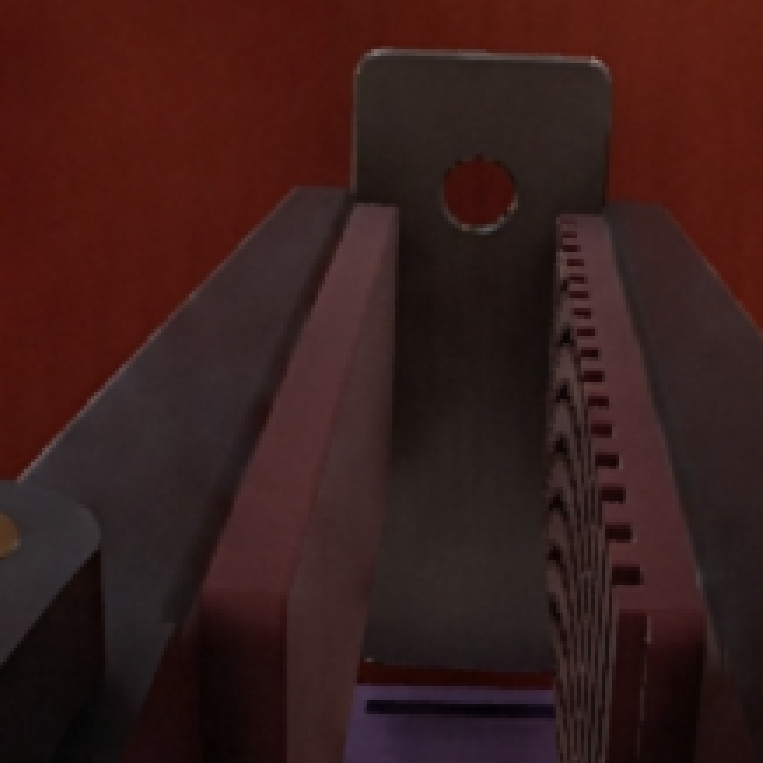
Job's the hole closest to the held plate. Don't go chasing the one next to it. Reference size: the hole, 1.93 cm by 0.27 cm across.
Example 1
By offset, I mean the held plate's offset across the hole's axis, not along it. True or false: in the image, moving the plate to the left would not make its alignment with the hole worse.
False
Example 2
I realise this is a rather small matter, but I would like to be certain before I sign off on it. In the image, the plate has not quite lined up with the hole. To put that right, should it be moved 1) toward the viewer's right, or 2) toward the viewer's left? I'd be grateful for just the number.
1
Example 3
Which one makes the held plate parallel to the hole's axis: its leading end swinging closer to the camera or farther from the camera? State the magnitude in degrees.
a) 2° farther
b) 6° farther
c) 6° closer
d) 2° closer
c
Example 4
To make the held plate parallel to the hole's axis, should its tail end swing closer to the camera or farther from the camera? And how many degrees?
Farther, 6°
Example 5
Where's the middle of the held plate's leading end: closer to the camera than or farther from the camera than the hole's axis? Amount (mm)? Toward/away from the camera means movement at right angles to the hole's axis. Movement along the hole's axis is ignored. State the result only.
Closer, 0.2 mm
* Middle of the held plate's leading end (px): (460, 666)
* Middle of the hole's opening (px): (486, 709)
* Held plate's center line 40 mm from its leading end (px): (480, 164)
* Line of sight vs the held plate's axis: 61°
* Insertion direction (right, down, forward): [-0.03, 0.95, 0.32]
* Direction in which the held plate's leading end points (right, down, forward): [-0.05, 0.91, 0.42]
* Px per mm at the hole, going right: 12.6
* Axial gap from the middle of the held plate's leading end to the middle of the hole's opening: 3.8 mm
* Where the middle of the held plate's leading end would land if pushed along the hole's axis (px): (460, 709)
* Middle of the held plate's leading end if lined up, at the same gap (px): (487, 666)
